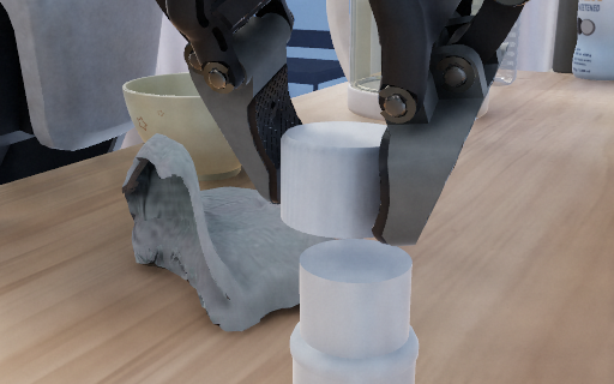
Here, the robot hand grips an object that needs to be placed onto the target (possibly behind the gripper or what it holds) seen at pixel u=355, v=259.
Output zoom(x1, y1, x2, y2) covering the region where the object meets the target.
zoom(250, 80, 470, 300)
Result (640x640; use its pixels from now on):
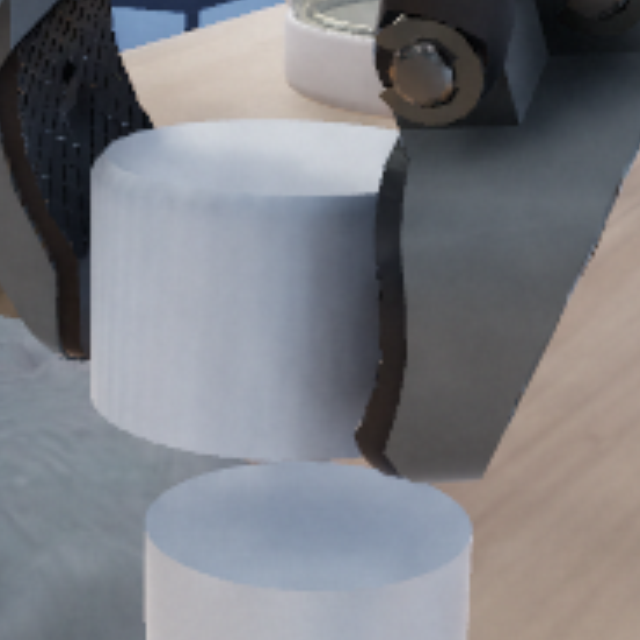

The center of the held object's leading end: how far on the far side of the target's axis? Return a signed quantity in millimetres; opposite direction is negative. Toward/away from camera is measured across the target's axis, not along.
3.1

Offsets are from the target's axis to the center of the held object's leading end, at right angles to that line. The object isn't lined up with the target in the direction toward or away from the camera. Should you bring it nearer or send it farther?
Nearer
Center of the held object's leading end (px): (277, 396)
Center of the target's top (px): (307, 521)
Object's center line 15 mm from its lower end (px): (282, 247)
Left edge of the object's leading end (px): (91, 389)
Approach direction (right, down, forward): [0.00, 0.95, 0.30]
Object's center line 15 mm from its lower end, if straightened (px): (279, 247)
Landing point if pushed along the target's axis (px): (275, 508)
